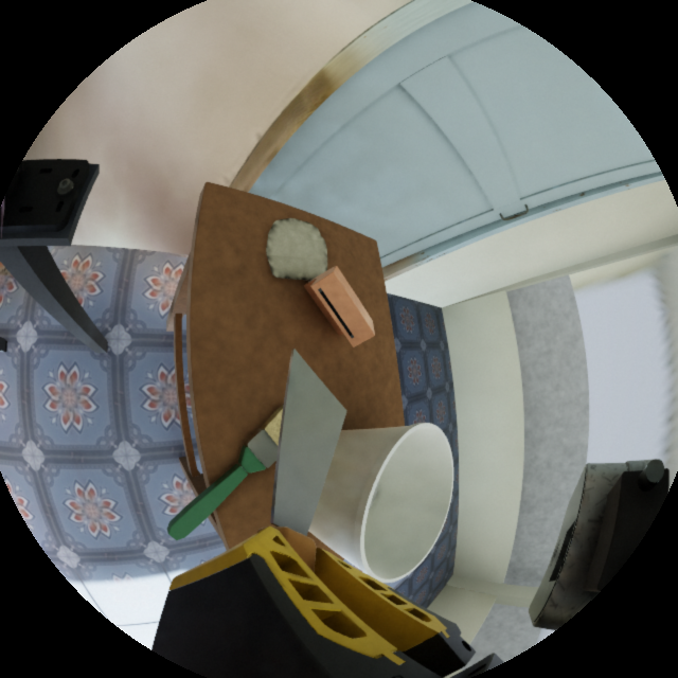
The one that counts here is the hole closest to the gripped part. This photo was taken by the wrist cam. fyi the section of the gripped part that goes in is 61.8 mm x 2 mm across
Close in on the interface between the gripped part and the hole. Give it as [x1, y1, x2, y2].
[60, 170, 460, 570]
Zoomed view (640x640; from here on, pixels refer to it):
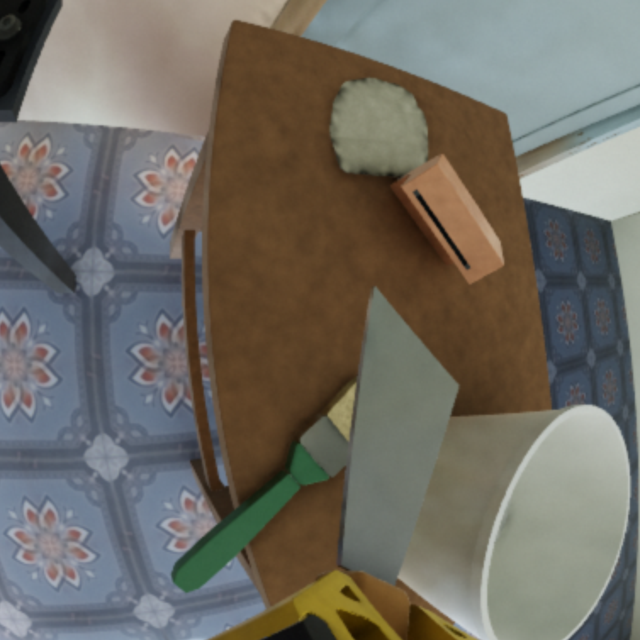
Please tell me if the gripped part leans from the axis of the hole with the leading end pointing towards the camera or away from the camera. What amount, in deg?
5 degrees towards
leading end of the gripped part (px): [418, 340]
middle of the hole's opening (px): [442, 230]
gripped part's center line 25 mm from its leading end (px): [409, 382]
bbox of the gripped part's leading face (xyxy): [371, 284, 459, 386]
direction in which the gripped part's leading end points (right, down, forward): [0.08, -0.49, 0.87]
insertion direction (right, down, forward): [0.06, -0.42, 0.90]
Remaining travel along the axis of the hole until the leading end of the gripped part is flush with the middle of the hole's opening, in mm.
Can't tell exactly at this size: roughly 123 to 153 mm. A closer look would settle it.
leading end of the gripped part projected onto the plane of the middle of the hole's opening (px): [441, 230]
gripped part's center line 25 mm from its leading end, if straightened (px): [410, 378]
